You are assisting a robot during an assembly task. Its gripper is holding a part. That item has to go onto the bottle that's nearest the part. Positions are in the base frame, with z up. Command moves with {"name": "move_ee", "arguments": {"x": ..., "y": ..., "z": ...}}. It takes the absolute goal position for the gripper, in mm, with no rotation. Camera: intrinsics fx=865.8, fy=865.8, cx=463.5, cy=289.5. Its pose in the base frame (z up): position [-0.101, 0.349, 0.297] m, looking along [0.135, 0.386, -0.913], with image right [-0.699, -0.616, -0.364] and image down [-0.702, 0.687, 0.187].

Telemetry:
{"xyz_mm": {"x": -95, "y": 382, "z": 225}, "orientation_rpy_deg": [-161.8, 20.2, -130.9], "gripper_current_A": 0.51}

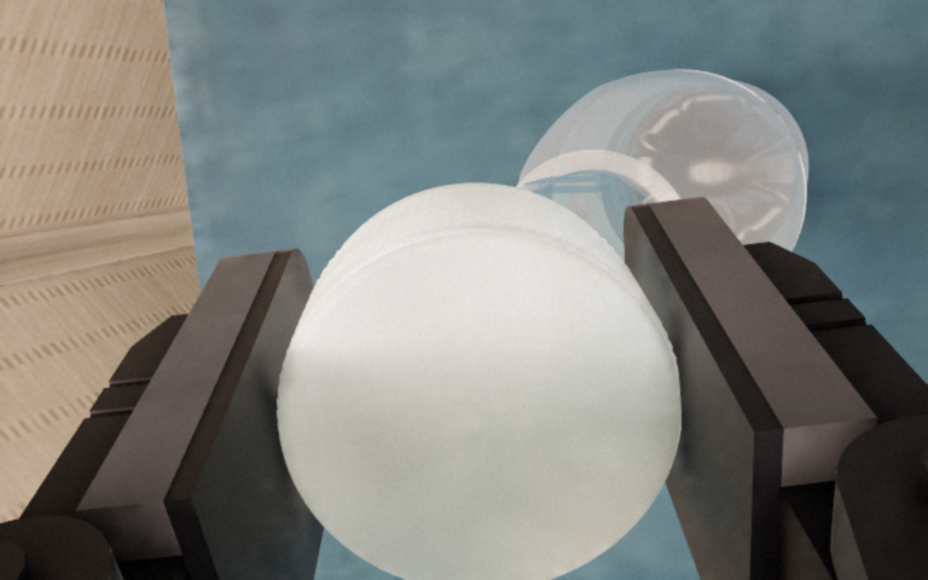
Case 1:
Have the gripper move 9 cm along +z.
{"name": "move_ee", "arguments": {"x": -95, "y": 382, "z": 315}}
